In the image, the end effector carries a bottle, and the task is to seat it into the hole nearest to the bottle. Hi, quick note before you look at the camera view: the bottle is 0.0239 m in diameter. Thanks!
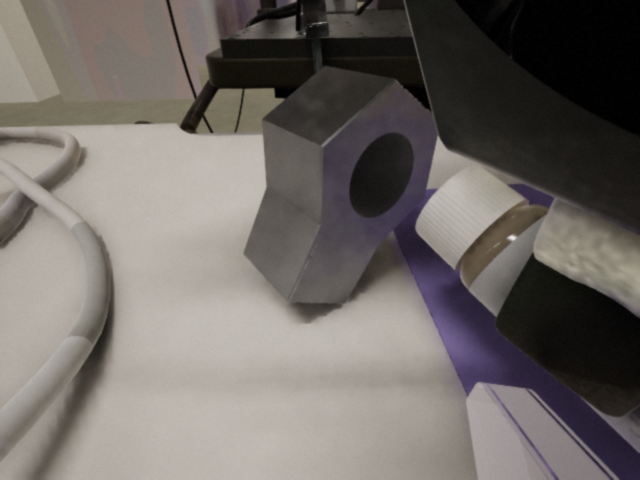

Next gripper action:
Tilt the bottle's back end 14° toward the top of the picture and 9° toward the viewer, pivoting on its leading end. Shift the bottle 1 mm toward the bottom of the picture and 1 mm toward the viewer. Then push it straight in.

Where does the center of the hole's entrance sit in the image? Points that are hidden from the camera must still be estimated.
(383, 177)

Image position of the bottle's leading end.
(446, 200)

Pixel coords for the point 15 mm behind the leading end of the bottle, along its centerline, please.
(496, 242)

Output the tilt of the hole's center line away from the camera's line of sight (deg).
52°

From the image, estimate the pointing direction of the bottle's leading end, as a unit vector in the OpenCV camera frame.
[-0.57, -0.67, 0.48]

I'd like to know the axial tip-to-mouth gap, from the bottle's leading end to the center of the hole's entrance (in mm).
20 mm

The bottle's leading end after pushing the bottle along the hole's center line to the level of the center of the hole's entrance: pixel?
(387, 174)

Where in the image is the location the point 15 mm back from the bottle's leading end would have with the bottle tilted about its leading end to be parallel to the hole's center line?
(505, 227)
